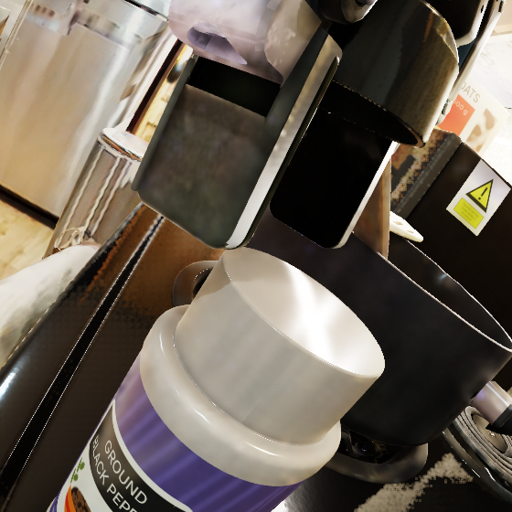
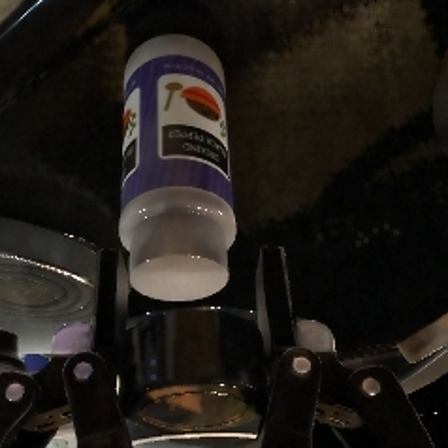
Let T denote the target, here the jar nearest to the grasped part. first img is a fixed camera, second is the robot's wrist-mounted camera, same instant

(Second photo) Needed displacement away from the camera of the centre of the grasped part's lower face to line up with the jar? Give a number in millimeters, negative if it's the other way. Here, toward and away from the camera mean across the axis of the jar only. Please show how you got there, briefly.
The second photo: leading end at (192, 346), jar at (179, 280)
The first photo: leading end at (324, 97), jar at (308, 305)
Let g be the gap along the axis, d the offset away from the second photo's camera, and s the offset to the right in the second photo
s ≈ 3.9 mm
In the second photo it looks 20.7 mm out along the axis: 0.89 g + 0.46 d - 0.01 s = 20.7
In the first photo it looks -21.6 mm across the axis (right is positive): 0.97 d + 0.24 s = -21.6
Solving: g = 35.3 mm, d = -23.2 mm
=> 23.2
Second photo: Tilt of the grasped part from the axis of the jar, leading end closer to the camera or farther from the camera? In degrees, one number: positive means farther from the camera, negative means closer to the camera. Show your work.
If it were straight, the grasped part would be seen about 71° from end-on
It's seen about 63° from end-on
Its back end leans 71 - 63 = 8° closer to the camera, so its leading end points farther from the camera
=> 8
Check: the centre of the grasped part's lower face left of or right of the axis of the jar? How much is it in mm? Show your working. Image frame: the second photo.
Leading end at (192, 346), jar at (179, 280)
Gap along the axis ≈ 35.4 mm
Pushed straight on, it lands at (188, 249)
Its miss has a component of 10.6 px right
Scale that way ≈ 2.72 px/mm
Offset = 10.6 / 2.72 = 3.9 mm
=> Right, 3.9 mm
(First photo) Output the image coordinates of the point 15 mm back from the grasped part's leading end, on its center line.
(354, 36)
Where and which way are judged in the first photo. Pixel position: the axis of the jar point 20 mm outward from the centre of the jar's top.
(368, 222)
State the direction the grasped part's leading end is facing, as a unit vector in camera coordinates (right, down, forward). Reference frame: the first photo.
[-0.41, 0.84, 0.35]
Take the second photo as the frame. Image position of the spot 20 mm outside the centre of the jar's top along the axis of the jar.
(180, 328)
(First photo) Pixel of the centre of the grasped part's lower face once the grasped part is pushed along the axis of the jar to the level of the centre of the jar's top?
(235, 235)
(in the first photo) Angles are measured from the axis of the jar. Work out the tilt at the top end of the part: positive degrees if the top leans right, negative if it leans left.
-7°
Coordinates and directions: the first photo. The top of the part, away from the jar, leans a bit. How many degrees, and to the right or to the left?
7° to the left
